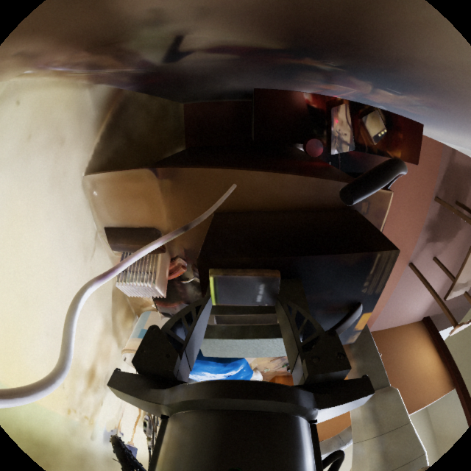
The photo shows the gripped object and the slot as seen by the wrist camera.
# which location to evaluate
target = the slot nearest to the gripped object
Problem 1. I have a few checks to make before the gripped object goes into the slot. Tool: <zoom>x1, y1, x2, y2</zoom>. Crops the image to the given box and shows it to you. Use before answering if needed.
<zoom>180, 250, 300, 370</zoom>
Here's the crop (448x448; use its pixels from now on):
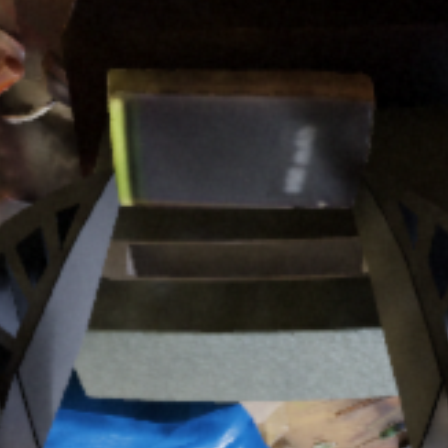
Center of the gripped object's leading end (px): (240, 202)
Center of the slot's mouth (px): (246, 260)
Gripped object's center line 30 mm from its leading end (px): (235, 110)
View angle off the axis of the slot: 37.1°
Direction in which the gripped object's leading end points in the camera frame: [0.06, 0.86, 0.51]
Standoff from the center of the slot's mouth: 2.07 cm
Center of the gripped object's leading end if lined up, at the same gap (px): (242, 207)
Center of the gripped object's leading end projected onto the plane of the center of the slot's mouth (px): (244, 254)
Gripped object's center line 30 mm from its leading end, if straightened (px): (232, 108)

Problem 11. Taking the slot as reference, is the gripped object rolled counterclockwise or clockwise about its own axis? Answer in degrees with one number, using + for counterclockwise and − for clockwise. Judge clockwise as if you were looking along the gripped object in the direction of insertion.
0.0

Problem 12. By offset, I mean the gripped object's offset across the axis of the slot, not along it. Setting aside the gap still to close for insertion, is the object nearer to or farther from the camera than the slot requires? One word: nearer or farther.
farther

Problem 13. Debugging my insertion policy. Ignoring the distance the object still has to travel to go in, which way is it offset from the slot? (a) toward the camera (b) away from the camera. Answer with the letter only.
b
